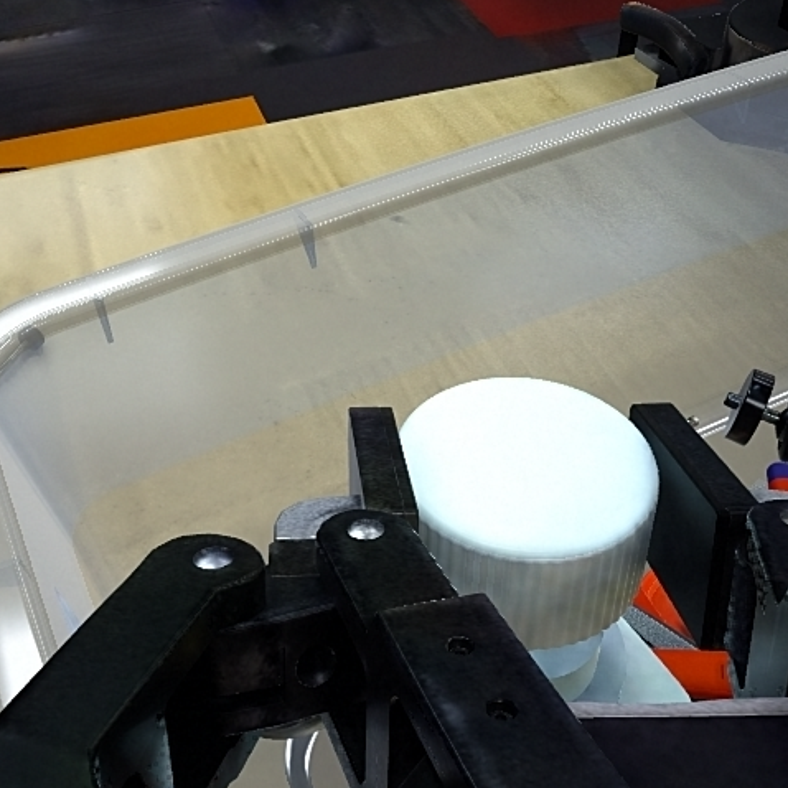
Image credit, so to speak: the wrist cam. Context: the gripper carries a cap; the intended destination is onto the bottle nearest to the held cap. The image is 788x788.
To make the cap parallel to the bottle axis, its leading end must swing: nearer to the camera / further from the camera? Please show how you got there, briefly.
Leading end at (514, 546)
20 mm back along its center line: (523, 457)
If it were straight, that would be at (523, 465)
The difference has a component of 7.5 px further from the camera
At about 4.89 px/mm, that's 7.5 / 4.89 = 1.5 mm
Its upper end leans asin(1.5 / 20) = 4° that way, so its leading end points nearer to the camera
=> Further

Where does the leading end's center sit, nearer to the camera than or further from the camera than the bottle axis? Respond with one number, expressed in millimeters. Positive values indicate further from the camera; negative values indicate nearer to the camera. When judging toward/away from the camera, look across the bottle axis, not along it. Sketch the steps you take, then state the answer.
Leading end at (514, 546), bottle at (525, 609)
Gap along the axis ≈ 22.8 mm
Pushed straight on, it lands at (504, 625)
Its miss has a component of 19.9 px nearer to the camera
Scale that way ≈ 4.76 px/mm
Offset = 19.9 / 4.76 = 4.2 mm
=> -4.2
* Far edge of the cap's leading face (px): (526, 462)
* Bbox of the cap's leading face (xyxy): [390, 460, 642, 651]
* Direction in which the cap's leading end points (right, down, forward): [0.05, 0.81, 0.59]
